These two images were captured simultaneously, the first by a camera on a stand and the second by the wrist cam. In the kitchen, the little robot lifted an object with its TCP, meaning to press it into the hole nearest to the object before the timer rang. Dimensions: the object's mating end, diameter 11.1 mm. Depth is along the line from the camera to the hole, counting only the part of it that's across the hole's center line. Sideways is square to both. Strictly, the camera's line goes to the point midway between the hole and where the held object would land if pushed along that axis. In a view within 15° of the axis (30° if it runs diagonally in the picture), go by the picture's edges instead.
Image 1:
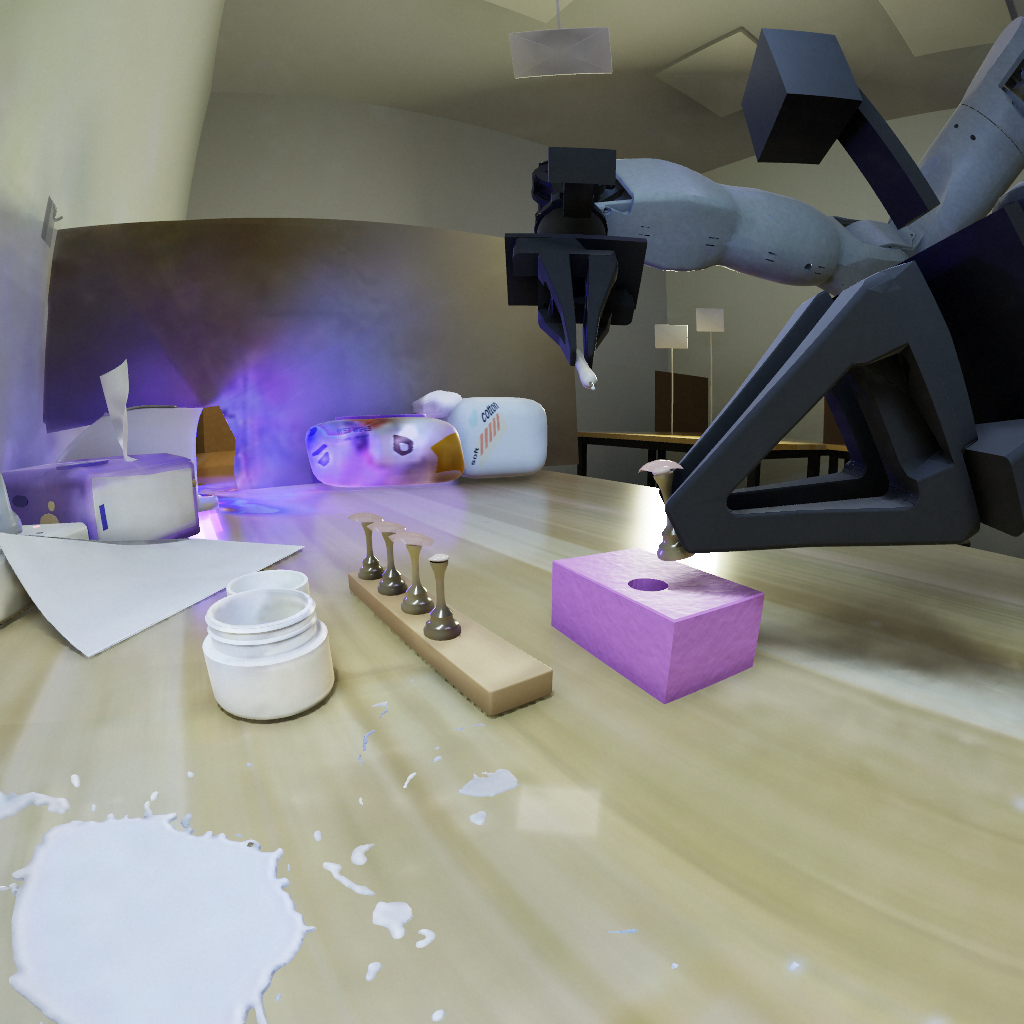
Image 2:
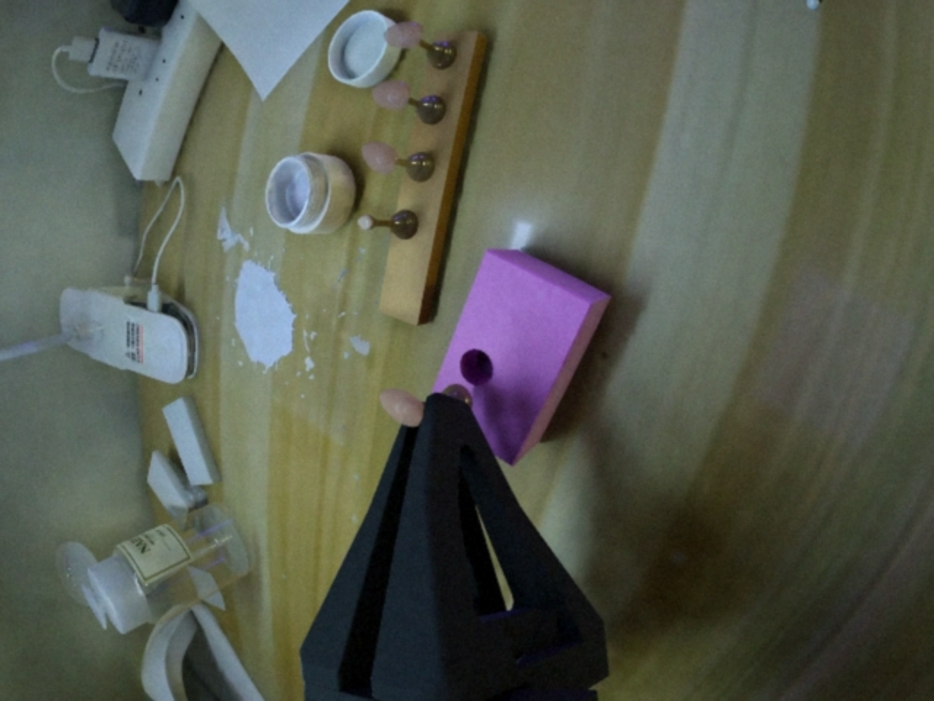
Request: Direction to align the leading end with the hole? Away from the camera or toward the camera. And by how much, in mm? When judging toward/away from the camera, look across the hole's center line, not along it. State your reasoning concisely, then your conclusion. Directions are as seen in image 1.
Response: Image 1: leading end at (677, 554), hole at (648, 584)
Image 2: leading end at (458, 402), hole at (476, 367)
Let g be the gap along the axis, d the offset away from image 1's camera, and s the offset to the right in image 1
s ≈ 7.7 mm
In image 1 it looks 8.6 mm out along the axis: 0.95 g + 0.32 d - 0.01 s = 8.6
In image 2 it looks 9.2 mm out along the axis: 0.52 g - 0.85 d + 0.06 s = 9.2
Solving: g = 10.4 mm, d = -3.9 mm
=> Away, 3.9 mm
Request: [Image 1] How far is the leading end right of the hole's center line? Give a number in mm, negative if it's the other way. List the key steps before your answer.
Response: Leading end at (677, 554), hole at (648, 584)
Gap along the axis ≈ 10.5 mm
Pushed straight in, it lands at (674, 590)
Its miss has a component of 27.0 px right
Scale that way ≈ 3.49 px/mm
Offset = 27.0 / 3.49 = 7.7 mm
=> 7.7
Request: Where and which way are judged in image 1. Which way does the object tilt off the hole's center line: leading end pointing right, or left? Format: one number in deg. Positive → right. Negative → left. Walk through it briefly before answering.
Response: Leading end at (677, 554)
20 mm back along its center line: (665, 483)
If it were straight, that would be at (681, 481)
The difference has a component of 16.8 px left
At about 3.72 px/mm, that's 16.8 / 3.72 = 4.5 mm
Its rear end leans asin(4.5 / 20) = 13° that way, so its leading end points right
=> 13
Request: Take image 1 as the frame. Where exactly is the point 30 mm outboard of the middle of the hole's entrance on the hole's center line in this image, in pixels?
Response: (653, 480)
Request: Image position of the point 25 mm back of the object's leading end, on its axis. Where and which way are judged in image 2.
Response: (400, 408)
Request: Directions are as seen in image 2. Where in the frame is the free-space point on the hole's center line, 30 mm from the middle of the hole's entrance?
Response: (422, 391)
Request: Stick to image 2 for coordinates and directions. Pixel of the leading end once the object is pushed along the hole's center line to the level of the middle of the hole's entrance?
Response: (474, 393)
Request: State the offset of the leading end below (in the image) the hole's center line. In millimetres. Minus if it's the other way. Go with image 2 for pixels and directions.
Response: 7.2
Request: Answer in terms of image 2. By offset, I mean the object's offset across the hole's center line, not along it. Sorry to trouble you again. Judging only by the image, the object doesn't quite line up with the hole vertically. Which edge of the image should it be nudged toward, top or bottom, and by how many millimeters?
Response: Top, 7.2 mm
